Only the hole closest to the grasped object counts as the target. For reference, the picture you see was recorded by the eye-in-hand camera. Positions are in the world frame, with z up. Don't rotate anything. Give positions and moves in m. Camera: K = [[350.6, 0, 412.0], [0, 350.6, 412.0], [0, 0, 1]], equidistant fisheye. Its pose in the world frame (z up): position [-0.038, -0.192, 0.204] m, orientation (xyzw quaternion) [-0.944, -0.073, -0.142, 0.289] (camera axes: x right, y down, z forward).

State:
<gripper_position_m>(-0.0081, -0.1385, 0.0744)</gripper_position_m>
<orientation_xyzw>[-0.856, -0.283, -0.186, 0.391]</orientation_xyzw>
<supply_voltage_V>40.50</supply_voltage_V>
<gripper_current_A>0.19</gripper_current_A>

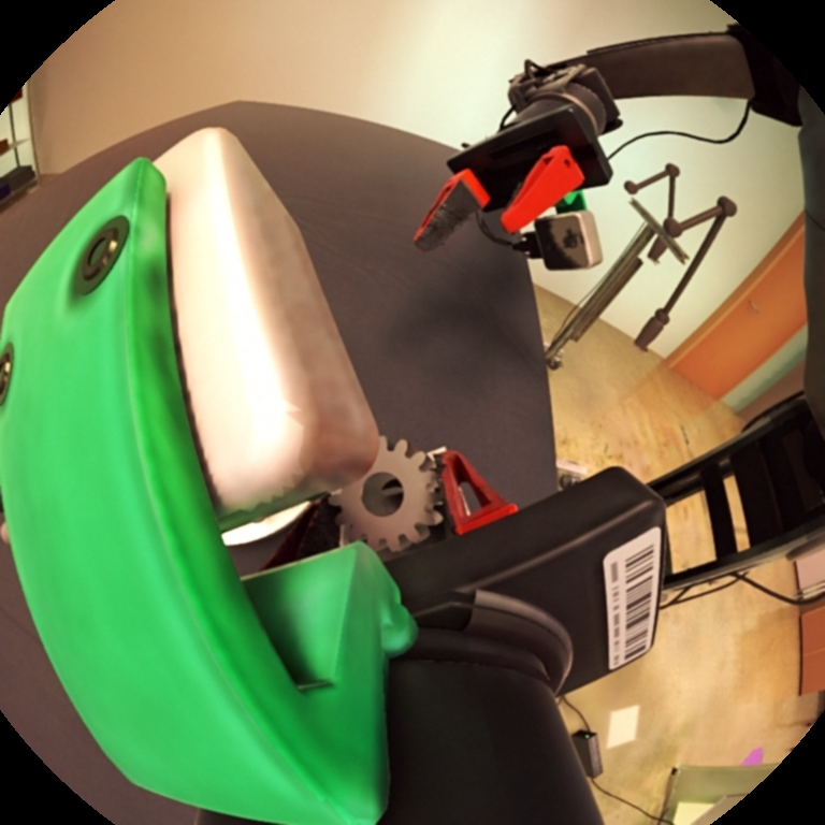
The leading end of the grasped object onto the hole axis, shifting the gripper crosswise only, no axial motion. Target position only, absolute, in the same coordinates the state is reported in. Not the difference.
(-0.0083, -0.1549, 0.0698)
